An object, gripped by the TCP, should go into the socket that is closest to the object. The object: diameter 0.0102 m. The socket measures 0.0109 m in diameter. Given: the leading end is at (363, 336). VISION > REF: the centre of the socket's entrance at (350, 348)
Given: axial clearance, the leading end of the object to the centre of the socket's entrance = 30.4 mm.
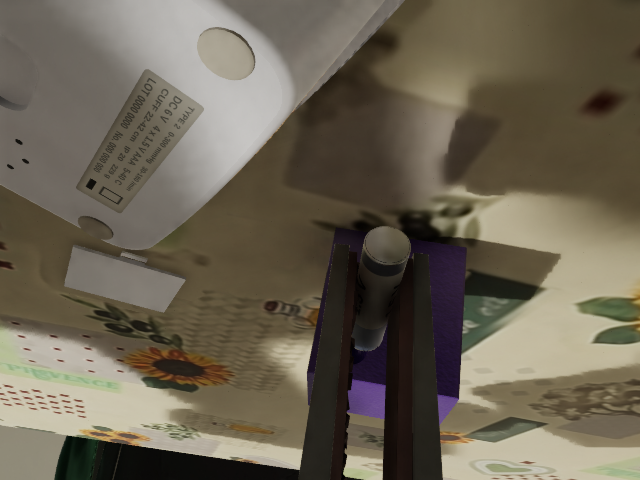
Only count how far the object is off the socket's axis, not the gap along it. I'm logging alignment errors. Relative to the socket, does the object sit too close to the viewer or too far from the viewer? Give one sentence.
It sits too close to the viewer.
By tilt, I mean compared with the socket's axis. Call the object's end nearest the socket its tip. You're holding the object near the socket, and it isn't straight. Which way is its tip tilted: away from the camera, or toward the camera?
toward
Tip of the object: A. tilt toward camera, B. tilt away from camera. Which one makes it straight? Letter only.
B
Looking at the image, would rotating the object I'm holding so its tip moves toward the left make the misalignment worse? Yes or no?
Yes
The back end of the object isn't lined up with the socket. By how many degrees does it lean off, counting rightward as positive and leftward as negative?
+2°
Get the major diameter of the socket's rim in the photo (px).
33 px
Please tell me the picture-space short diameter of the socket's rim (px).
31 px
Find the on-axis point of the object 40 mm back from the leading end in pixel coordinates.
(384, 254)
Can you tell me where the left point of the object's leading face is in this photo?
(345, 333)
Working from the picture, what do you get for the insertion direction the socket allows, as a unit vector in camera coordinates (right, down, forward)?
[-0.01, 0.53, 0.85]
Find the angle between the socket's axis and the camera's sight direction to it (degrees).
21 degrees
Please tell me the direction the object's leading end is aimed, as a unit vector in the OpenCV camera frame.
[-0.05, 0.59, 0.81]
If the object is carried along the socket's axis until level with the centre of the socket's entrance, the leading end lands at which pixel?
(356, 372)
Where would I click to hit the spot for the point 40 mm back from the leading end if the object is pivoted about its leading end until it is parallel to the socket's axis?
(377, 266)
